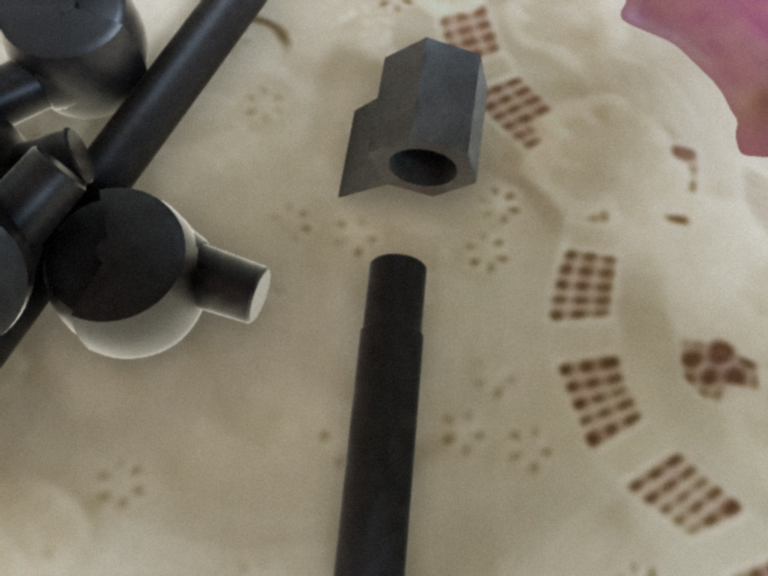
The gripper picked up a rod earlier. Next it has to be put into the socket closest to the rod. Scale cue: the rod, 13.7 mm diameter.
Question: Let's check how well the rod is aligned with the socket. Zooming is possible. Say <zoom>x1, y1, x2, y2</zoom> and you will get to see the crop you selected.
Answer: <zoom>230, 30, 650, 450</zoom>
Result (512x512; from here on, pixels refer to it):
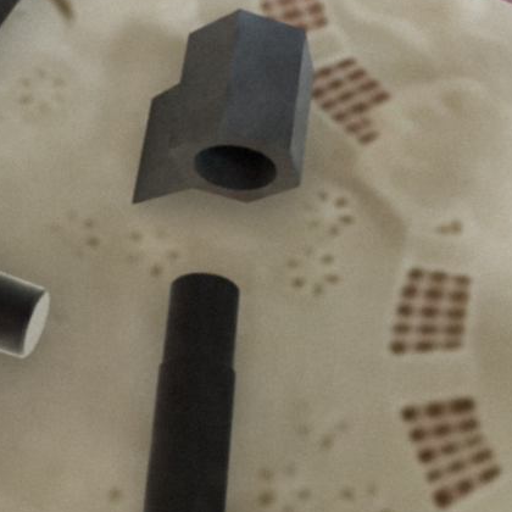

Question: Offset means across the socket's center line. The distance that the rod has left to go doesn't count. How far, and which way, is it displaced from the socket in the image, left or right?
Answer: 2.1 mm left

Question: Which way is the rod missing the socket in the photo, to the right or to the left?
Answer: It's missing it to the left.

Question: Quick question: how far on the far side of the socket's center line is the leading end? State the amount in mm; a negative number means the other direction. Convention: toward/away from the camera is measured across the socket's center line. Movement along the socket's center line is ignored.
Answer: +2.3

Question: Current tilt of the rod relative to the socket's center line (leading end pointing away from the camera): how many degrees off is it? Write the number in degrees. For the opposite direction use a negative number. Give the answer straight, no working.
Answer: +0.8

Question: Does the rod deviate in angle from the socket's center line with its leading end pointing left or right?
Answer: left

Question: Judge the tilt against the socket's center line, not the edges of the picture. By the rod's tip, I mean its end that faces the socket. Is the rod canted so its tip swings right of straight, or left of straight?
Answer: Left
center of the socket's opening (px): (234, 168)
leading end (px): (205, 286)
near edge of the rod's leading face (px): (207, 271)
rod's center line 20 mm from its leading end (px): (195, 389)
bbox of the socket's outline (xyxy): [193, 145, 276, 190]
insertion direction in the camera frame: [0.15, -0.91, 0.38]
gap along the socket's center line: 24.2 mm
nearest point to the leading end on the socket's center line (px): (217, 283)
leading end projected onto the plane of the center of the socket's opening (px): (222, 173)
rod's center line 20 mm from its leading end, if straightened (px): (189, 389)
